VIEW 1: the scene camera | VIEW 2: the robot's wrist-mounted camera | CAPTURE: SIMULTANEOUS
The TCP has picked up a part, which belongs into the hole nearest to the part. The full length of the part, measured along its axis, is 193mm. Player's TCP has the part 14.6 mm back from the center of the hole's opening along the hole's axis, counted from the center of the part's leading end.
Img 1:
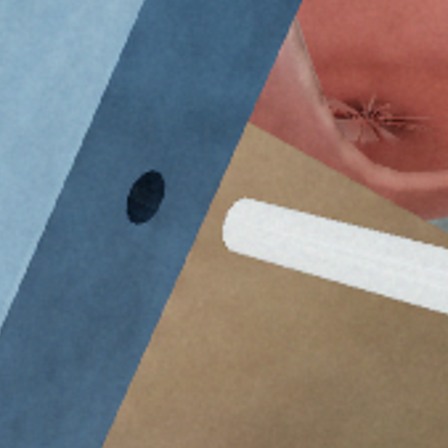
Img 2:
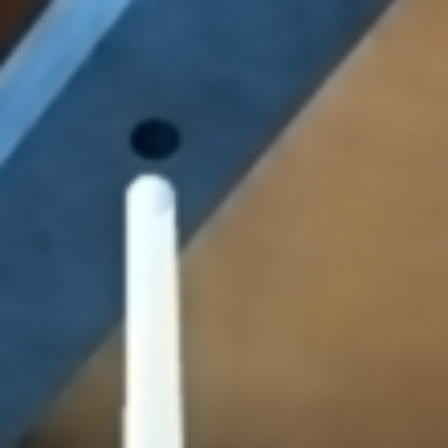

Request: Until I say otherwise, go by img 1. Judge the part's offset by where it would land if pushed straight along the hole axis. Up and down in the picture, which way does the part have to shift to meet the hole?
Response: Down

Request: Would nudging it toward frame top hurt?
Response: Yes

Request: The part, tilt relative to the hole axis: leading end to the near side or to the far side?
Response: far side

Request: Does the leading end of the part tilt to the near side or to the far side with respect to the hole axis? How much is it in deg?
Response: far side, 5 degrees

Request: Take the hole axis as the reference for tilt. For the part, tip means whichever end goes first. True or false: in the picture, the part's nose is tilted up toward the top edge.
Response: False

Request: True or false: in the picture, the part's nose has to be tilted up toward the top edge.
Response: True

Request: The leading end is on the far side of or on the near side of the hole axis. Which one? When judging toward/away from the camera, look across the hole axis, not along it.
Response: near side

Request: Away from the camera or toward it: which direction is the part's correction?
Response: Away from the camera.

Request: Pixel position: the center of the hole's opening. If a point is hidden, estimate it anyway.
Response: (145, 197)

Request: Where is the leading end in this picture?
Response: (240, 225)

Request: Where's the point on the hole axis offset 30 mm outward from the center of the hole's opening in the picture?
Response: (361, 294)

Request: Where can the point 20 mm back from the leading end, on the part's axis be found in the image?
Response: (400, 268)

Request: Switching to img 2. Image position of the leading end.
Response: (150, 196)

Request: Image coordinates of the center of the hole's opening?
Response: (155, 140)

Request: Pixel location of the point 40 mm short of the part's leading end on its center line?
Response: (153, 384)

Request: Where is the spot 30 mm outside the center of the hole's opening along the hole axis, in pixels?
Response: (158, 294)

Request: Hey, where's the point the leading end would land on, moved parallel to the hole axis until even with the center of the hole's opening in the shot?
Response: (149, 125)

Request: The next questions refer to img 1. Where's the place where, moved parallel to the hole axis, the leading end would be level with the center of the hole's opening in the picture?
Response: (142, 181)
